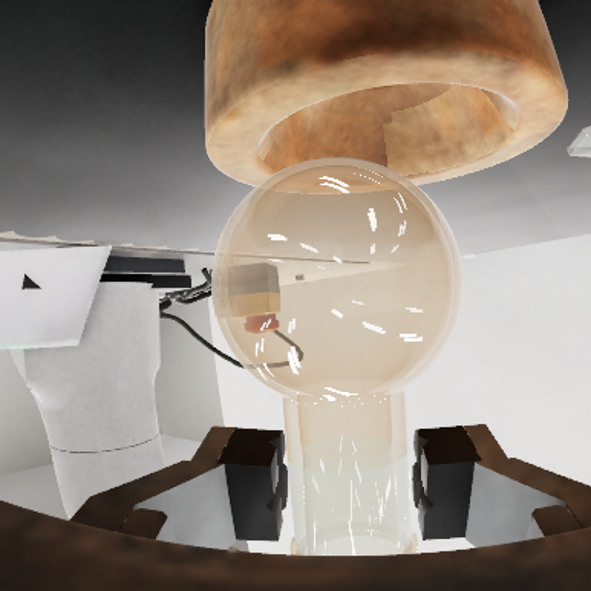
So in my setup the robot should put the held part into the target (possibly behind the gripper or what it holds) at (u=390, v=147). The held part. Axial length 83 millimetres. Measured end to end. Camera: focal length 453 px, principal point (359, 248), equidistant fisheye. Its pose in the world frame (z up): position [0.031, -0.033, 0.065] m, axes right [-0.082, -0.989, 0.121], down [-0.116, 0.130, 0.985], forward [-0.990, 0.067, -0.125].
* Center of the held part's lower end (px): (331, 164)
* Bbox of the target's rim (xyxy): [257, 85, 519, 184]
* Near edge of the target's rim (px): (394, 86)
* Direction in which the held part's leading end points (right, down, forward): [-0.05, -0.99, 0.14]
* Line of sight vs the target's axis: 71 degrees
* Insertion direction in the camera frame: [-0.12, -0.98, 0.13]
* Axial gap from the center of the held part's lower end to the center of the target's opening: 4 mm
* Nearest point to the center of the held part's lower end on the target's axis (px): (393, 162)
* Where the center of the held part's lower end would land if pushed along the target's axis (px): (330, 147)
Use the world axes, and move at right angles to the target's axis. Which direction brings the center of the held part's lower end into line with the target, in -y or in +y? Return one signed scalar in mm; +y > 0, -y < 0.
-13
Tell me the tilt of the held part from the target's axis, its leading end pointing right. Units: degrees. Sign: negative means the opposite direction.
4
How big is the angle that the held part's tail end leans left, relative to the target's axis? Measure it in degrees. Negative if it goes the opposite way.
4
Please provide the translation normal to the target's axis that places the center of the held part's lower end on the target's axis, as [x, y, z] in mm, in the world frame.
[-5.0, -12.6, 0.0]
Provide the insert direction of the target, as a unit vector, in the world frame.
[0.00, 0.00, -1.00]
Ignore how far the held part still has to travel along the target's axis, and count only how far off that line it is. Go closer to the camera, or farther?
Farther.
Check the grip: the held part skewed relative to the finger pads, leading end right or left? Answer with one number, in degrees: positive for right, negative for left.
-3
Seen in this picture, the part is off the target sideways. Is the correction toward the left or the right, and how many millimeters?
Toward the right, 13 mm
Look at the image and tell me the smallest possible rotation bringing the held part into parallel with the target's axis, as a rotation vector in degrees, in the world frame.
[4, -1, 0]
